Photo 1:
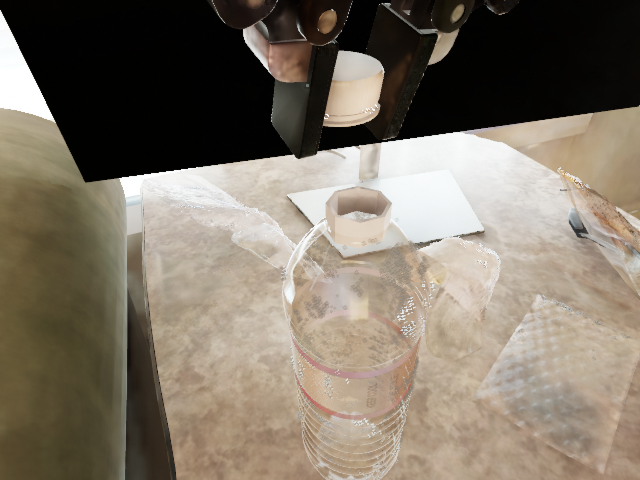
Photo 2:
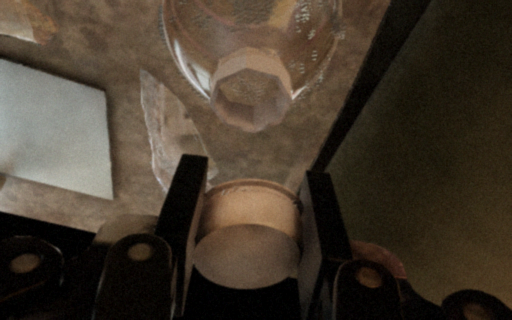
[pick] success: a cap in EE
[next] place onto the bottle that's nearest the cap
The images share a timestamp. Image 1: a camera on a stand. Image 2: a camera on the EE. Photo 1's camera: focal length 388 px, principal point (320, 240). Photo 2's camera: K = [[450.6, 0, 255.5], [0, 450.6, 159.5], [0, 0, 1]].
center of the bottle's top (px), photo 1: (358, 203)
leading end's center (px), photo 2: (249, 217)

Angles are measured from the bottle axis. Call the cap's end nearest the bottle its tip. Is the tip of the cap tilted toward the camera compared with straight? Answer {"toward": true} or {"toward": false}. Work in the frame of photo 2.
{"toward": false}
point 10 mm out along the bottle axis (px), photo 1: (359, 179)

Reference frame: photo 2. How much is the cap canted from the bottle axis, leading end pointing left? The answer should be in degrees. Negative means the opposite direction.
1.0
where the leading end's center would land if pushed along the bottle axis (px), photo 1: (335, 188)
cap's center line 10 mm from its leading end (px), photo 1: (337, 77)
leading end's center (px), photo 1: (335, 106)

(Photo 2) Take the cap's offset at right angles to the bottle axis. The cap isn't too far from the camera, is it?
Yes, it is.

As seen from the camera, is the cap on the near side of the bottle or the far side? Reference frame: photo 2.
far
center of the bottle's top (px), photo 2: (250, 102)
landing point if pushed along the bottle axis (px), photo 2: (250, 135)
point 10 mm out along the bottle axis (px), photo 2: (249, 124)

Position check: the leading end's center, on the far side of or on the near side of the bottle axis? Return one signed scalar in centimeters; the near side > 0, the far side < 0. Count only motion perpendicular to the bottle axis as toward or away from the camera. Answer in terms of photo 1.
-1.01

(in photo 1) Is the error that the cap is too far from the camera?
Yes

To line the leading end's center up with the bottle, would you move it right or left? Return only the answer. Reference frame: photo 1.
right

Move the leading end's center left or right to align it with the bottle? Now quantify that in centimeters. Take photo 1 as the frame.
right, 0.92 cm

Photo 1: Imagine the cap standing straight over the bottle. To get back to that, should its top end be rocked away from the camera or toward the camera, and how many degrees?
Away from the camera, 4.7 degrees.

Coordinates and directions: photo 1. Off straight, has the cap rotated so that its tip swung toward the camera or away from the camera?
Away from the camera
